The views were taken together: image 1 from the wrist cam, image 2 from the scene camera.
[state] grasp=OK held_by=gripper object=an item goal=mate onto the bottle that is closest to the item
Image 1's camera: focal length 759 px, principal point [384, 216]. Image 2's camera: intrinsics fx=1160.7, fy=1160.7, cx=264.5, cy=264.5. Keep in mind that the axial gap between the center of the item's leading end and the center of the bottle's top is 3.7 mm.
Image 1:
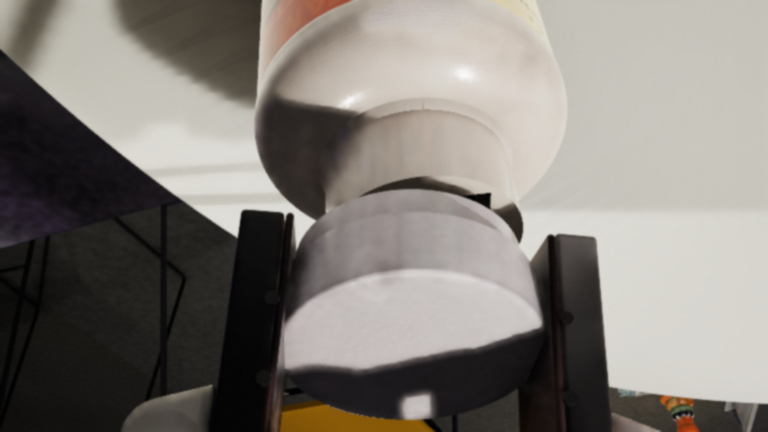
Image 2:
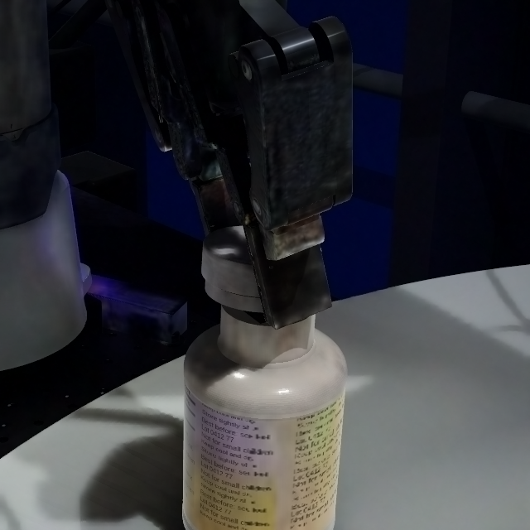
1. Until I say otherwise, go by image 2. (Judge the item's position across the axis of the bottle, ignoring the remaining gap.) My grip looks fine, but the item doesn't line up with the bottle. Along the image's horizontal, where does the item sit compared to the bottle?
To the left of it.
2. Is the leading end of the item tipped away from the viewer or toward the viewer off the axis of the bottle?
toward
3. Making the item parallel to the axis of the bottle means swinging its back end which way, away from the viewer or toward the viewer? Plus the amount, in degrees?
toward, 5 deg
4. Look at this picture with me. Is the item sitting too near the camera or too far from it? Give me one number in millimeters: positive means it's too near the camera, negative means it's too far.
-1.6 mm
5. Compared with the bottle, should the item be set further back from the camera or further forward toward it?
Further forward
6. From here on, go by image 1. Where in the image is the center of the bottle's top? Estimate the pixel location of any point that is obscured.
[425, 241]
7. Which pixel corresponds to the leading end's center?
[407, 268]
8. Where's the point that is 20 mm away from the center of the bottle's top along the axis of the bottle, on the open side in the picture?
[439, 350]
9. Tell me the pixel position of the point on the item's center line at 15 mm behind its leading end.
[411, 347]
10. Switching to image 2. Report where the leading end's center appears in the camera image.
[258, 290]
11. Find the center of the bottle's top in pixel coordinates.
[268, 302]
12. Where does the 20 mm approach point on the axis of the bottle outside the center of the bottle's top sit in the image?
[271, 249]
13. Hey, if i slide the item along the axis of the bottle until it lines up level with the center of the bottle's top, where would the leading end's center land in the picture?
[258, 300]
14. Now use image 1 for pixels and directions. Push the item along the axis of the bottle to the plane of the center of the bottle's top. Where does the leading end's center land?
[405, 250]
